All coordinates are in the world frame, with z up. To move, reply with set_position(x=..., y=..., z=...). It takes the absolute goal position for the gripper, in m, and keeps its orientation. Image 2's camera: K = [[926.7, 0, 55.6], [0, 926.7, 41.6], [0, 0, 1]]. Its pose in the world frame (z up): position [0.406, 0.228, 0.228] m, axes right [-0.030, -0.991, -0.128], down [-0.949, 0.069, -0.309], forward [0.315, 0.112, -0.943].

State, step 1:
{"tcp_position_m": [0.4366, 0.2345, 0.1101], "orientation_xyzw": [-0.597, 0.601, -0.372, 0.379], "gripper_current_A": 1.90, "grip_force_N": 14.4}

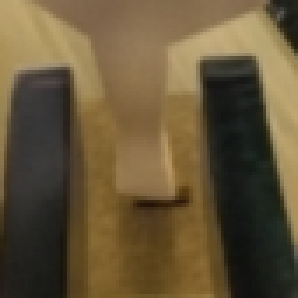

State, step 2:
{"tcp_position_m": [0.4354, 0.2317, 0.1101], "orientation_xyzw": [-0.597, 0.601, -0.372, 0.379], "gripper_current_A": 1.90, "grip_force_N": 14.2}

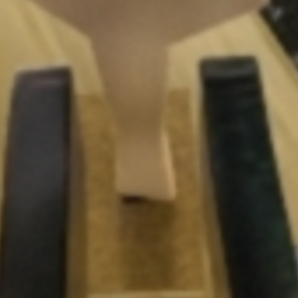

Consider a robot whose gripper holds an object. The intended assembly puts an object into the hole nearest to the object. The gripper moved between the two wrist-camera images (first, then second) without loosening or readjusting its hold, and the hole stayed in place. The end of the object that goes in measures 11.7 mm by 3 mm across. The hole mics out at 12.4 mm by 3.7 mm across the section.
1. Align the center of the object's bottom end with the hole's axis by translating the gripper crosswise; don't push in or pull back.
set_position(x=0.4355, y=0.2317, z=0.1101)
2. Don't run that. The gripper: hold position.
set_position(x=0.4354, y=0.2317, z=0.1101)
